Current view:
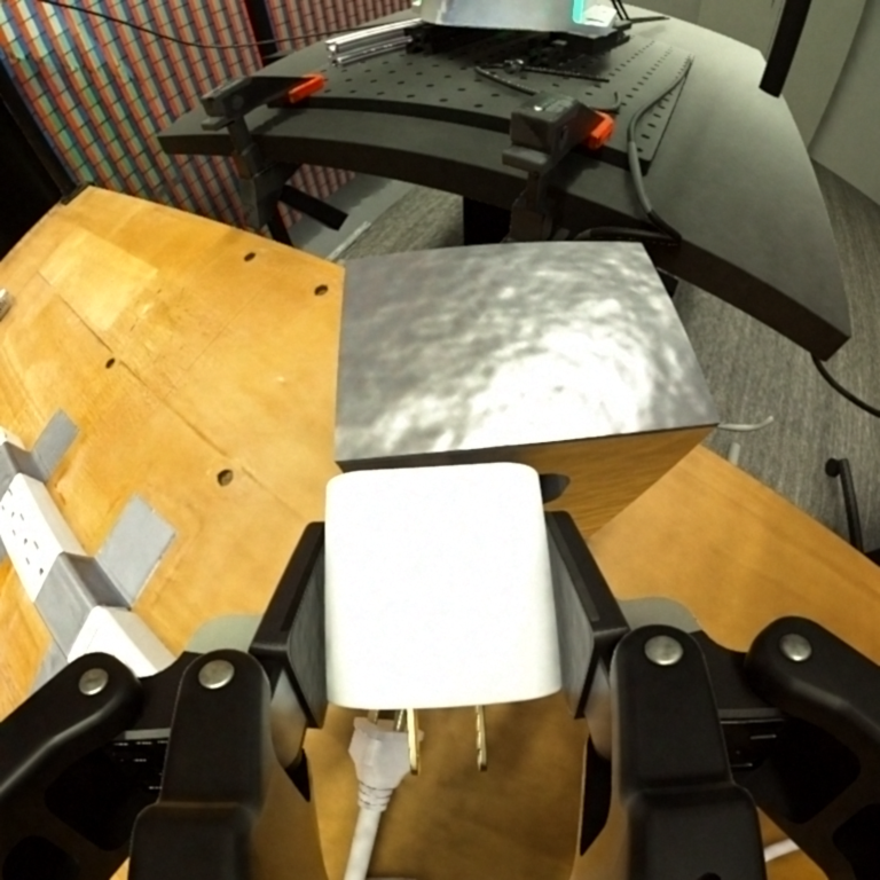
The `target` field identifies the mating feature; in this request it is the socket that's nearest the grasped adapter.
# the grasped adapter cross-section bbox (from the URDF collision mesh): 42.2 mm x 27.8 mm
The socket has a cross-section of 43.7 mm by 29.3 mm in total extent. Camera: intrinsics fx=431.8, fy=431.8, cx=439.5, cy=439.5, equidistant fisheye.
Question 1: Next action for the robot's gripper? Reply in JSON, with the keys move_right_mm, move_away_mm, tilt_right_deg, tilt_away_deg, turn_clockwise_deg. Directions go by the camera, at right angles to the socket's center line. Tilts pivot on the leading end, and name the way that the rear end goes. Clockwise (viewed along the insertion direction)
{"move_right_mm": 11.8, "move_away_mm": 22.7, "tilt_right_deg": 1, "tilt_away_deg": 1, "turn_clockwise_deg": -3}

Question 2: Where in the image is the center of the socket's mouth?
(484, 498)

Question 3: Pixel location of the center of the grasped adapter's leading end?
(433, 491)

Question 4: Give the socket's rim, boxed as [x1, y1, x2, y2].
[398, 474, 570, 516]

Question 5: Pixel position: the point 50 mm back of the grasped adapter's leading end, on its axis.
(447, 735)

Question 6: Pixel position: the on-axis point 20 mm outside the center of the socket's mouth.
(493, 573)

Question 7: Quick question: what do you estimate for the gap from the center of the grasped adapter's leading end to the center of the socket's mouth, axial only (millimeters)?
4.1 mm

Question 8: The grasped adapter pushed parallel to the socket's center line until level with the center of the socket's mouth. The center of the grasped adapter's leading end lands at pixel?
(431, 473)

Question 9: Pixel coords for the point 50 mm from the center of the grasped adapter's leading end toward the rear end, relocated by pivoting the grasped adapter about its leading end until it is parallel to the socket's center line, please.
(452, 734)
